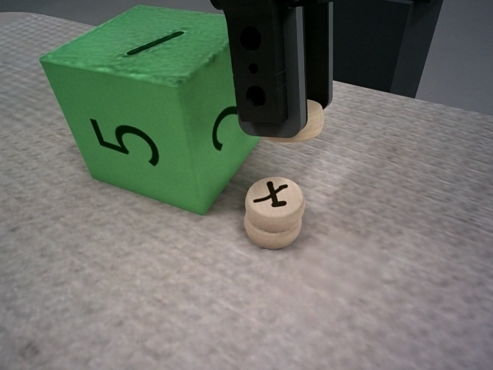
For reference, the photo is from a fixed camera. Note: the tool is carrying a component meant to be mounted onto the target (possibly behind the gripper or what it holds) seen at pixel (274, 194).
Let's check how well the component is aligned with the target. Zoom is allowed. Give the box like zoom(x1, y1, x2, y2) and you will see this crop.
zoom(210, 60, 370, 220)
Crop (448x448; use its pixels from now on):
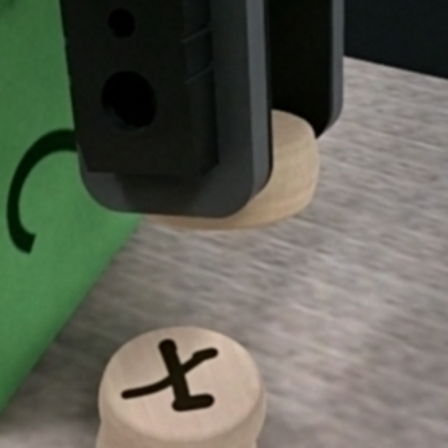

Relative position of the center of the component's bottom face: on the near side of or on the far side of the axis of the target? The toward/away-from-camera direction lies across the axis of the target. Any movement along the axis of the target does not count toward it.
Far side

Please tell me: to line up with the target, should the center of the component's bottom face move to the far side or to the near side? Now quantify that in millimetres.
Near side, 6 mm
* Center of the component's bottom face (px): x=222, y=202
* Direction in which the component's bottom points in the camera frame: [0.07, 0.89, 0.45]

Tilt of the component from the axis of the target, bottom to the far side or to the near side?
Near side

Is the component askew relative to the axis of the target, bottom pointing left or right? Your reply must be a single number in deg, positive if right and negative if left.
2

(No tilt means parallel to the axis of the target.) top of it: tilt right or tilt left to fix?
right
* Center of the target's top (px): x=181, y=376
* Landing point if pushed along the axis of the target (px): x=218, y=348
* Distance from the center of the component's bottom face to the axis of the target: 8 mm
